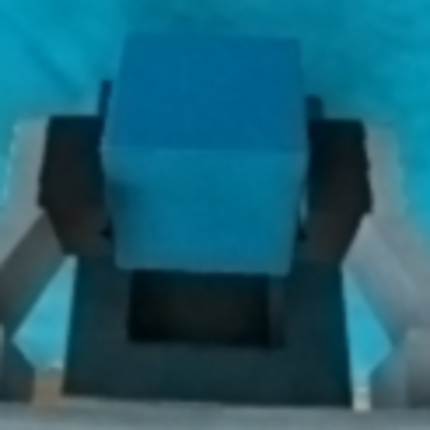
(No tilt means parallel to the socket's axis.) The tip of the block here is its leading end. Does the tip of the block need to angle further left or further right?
Further left

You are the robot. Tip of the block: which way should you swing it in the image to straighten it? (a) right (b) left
b

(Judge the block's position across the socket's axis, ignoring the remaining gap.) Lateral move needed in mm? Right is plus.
2.4 mm

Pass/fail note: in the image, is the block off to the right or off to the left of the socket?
Off to the left
